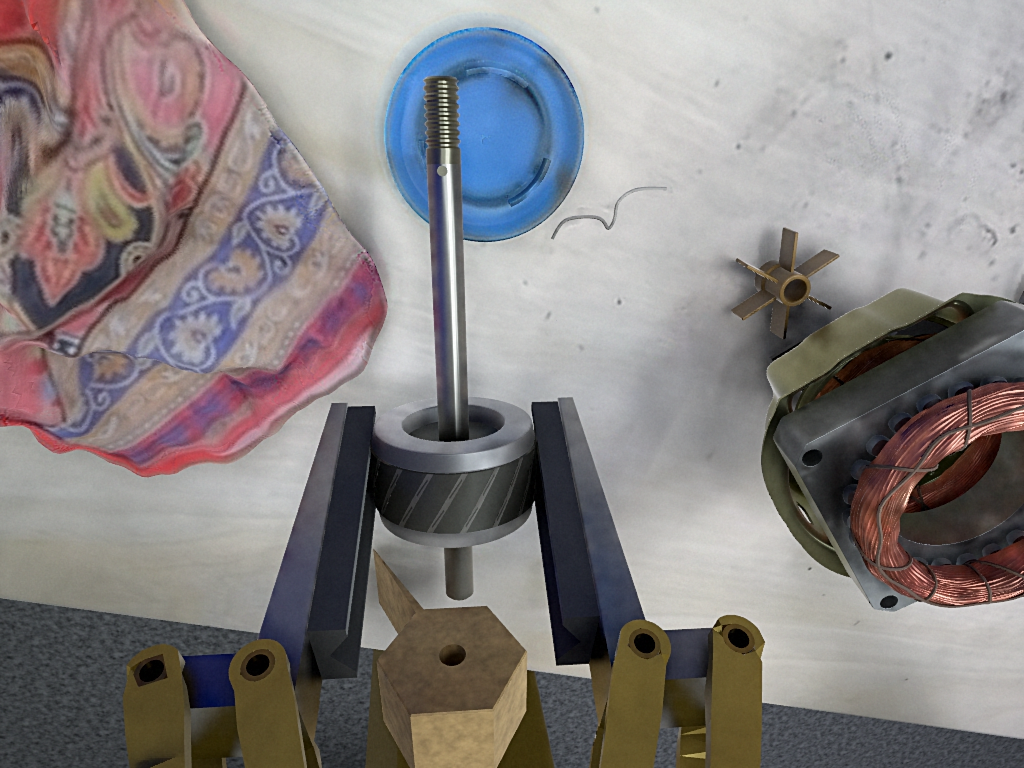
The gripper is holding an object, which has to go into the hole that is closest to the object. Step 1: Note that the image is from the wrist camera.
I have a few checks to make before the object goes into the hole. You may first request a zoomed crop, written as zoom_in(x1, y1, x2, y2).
zoom_in(290, 458, 600, 768)
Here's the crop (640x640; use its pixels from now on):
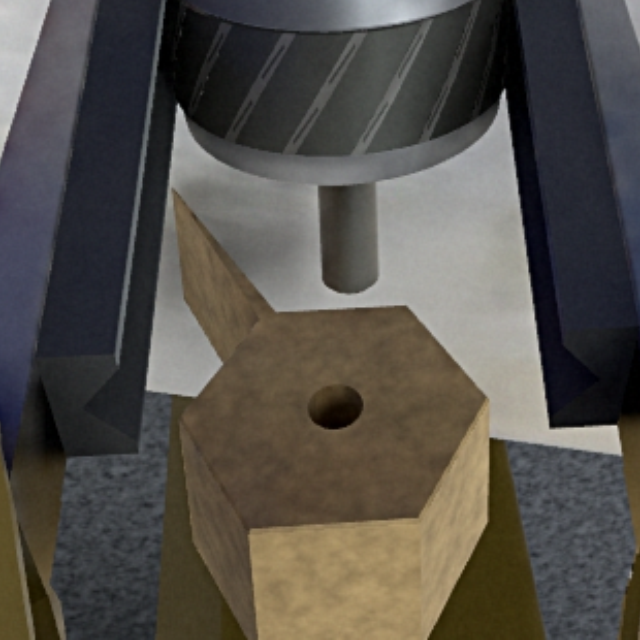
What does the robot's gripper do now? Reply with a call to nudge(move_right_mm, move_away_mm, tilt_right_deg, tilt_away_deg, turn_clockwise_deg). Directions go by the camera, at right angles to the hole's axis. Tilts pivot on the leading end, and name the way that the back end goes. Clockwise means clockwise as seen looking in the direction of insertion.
nudge(-3.1, 9.0, 0, -8, 0)
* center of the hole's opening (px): [335, 406]
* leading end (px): [350, 279]
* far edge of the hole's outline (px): [334, 384]
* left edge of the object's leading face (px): [321, 281]
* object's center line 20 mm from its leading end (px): [346, 156]
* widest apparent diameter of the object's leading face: 58 px
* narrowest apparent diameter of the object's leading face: 35 px
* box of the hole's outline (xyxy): [307, 384, 363, 429]
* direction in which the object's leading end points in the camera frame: [0.01, 0.95, 0.30]
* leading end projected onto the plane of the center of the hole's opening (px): [357, 451]
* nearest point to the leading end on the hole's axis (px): [327, 237]
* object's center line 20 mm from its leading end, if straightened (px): [346, 167]
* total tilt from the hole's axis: 7.5°
